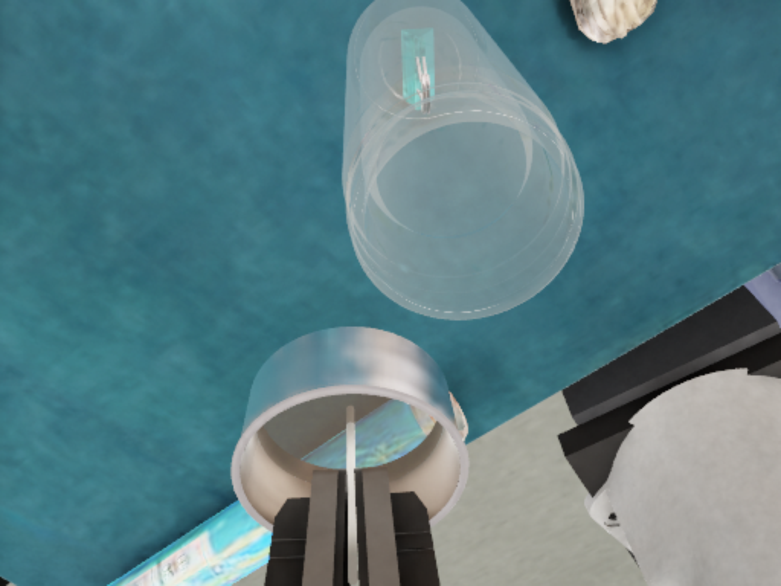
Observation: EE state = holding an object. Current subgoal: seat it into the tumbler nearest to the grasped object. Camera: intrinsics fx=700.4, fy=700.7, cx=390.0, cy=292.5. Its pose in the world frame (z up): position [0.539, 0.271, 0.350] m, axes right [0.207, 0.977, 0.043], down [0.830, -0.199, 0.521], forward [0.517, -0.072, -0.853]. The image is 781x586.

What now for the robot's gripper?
Swing the object's back end 2° closer to the camera, pivoting on its leading end. Shift the object 35 mm right and 26 mm closer to the camera. Then push it straight in.
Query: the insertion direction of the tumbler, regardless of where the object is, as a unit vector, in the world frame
[0.00, 0.00, -1.00]
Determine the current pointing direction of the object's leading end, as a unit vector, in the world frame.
[-0.04, -0.01, -1.00]
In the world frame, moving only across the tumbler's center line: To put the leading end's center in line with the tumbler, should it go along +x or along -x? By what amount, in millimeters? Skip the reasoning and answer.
23 mm -x
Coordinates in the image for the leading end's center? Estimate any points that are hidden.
(350, 406)
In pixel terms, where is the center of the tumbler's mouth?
(467, 223)
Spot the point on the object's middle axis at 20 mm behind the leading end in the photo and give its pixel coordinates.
(351, 470)
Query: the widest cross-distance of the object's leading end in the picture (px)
200
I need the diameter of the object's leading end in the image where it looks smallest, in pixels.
148
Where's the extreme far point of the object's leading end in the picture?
(364, 474)
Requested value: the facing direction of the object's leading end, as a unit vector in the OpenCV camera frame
[-0.06, -0.55, 0.83]
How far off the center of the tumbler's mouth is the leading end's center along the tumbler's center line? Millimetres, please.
36 mm
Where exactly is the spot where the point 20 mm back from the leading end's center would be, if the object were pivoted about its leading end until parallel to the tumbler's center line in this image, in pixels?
(349, 468)
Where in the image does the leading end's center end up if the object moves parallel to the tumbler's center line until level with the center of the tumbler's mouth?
(350, 322)
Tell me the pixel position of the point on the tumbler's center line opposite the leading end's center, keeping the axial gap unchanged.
(490, 295)
